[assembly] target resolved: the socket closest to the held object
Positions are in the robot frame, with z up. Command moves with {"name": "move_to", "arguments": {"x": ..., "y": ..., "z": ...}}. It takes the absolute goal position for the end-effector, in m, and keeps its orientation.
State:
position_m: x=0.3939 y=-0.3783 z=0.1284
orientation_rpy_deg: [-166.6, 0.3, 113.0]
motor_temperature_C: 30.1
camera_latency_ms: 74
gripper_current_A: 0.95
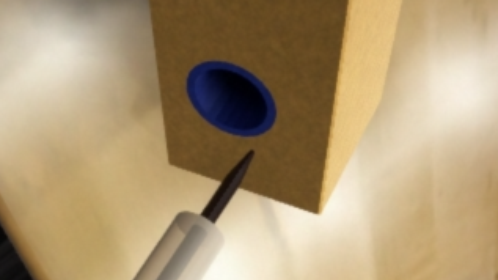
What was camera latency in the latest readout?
74 ms
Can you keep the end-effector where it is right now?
{"name": "move_to", "arguments": {"x": 0.3939, "y": -0.3783, "z": 0.1284}}
